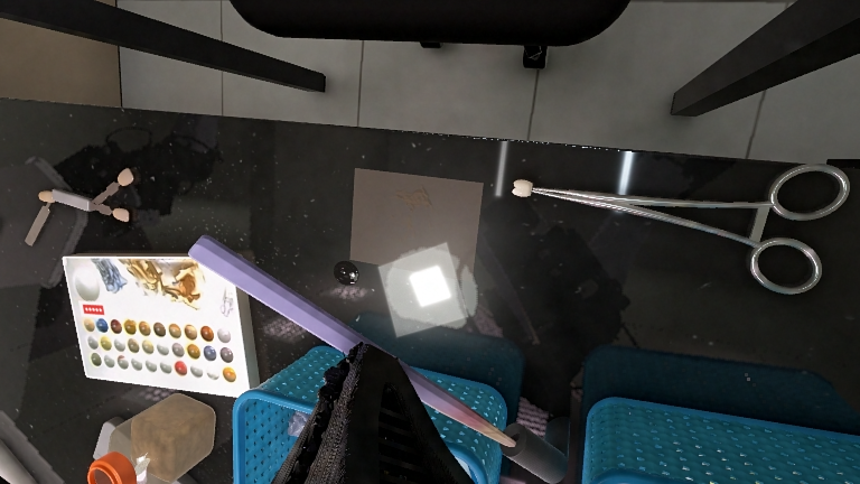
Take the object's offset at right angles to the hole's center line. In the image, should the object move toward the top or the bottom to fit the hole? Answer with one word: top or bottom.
top
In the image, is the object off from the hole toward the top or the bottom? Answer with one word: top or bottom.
bottom
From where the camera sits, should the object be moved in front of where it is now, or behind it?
behind
